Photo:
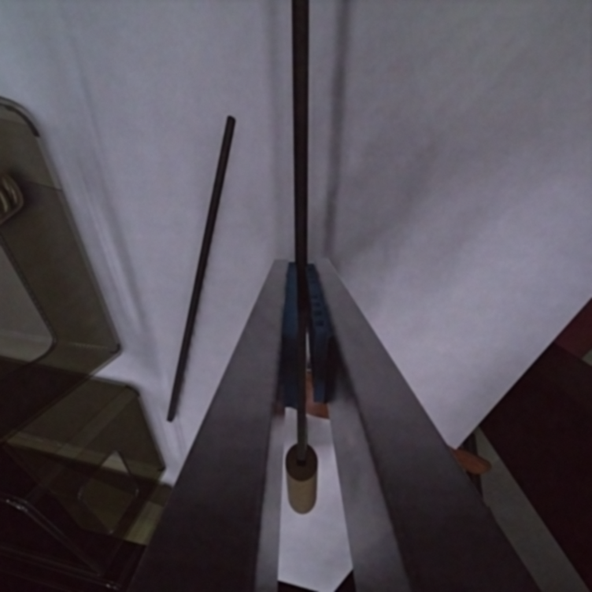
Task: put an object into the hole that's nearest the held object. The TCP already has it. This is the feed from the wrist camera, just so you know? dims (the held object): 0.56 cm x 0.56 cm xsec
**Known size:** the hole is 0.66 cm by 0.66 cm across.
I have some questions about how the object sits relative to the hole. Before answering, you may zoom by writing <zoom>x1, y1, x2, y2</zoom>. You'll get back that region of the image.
<zoom>250, 390, 350, 490</zoom>
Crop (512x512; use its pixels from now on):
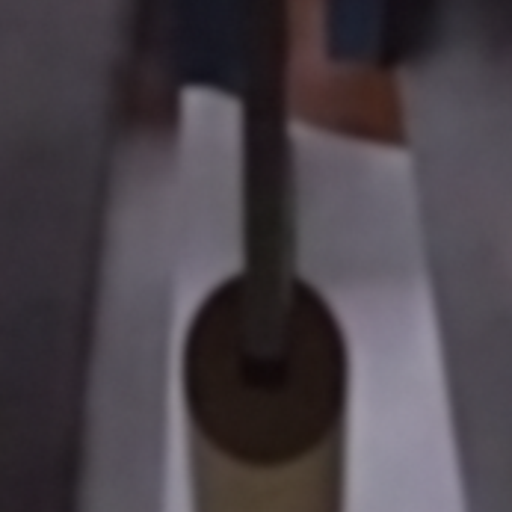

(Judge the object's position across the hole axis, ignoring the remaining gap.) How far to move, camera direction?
2.1 mm toward the camera.

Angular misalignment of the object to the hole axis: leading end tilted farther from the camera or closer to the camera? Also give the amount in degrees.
farther, 1°

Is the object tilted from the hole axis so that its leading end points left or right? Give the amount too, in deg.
left, 1°

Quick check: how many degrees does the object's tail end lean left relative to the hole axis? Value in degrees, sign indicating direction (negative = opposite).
-1
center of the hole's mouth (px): (264, 359)
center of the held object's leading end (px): (266, 334)
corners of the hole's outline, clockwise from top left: (242, 328), (290, 333), (287, 392), (237, 386)
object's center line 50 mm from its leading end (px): (266, 93)
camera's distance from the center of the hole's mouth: 17.5 cm
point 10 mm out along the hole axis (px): (263, 317)
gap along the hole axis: 1.7 mm
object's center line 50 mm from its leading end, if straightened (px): (261, 86)
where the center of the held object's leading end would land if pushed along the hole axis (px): (266, 341)
